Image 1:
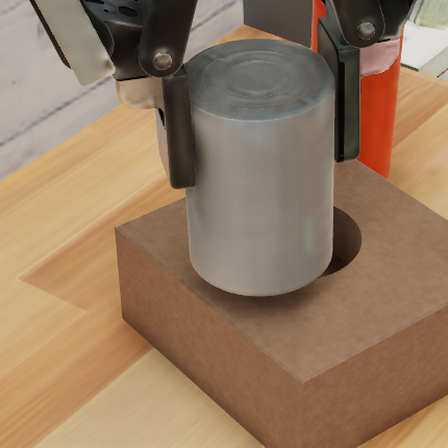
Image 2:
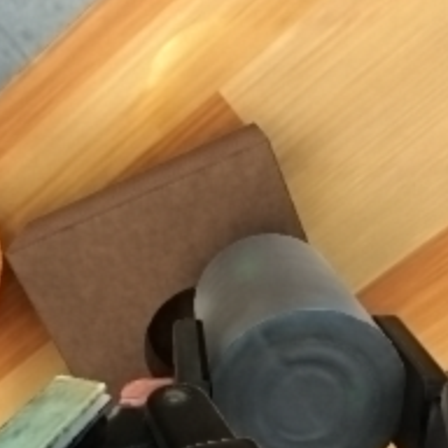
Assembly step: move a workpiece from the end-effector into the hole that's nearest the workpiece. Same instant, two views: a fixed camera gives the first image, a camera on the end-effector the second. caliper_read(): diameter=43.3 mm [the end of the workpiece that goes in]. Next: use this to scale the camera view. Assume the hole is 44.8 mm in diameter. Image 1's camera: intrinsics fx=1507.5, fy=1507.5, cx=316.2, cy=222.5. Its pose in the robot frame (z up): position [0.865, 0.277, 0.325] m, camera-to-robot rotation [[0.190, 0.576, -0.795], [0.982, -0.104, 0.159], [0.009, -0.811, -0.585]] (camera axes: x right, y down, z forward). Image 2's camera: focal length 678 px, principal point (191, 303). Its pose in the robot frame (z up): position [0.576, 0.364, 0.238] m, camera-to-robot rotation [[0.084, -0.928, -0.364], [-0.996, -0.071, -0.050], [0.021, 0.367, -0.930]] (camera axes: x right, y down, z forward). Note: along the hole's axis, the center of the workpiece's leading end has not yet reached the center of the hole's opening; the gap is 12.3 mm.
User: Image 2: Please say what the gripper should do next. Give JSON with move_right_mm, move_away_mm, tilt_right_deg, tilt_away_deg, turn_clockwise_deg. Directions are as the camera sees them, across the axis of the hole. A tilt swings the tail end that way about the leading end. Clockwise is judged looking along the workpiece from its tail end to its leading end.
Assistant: {"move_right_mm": -19.1, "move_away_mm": 16.5, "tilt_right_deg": -1, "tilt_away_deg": 1, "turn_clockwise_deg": 0}
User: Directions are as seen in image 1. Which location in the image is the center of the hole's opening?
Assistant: (292, 238)
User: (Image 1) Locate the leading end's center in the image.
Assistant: (261, 251)
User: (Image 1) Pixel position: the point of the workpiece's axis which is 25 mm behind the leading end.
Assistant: (259, 184)
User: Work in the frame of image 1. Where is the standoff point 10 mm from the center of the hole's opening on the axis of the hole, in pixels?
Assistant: (292, 212)
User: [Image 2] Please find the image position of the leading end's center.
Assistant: (266, 303)
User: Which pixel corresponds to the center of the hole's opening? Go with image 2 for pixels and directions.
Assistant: (213, 348)
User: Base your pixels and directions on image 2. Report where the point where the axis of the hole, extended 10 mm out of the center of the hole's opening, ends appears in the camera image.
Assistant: (214, 362)
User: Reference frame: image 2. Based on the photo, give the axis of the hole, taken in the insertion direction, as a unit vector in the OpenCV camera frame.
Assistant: [-0.02, -0.37, 0.93]
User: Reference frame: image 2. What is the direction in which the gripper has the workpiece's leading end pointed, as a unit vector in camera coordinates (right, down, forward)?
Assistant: [-0.04, -0.35, 0.94]
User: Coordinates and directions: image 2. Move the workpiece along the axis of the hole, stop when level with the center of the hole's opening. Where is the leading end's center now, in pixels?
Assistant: (261, 289)
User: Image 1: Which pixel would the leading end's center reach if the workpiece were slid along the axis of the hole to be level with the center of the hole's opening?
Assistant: (261, 283)
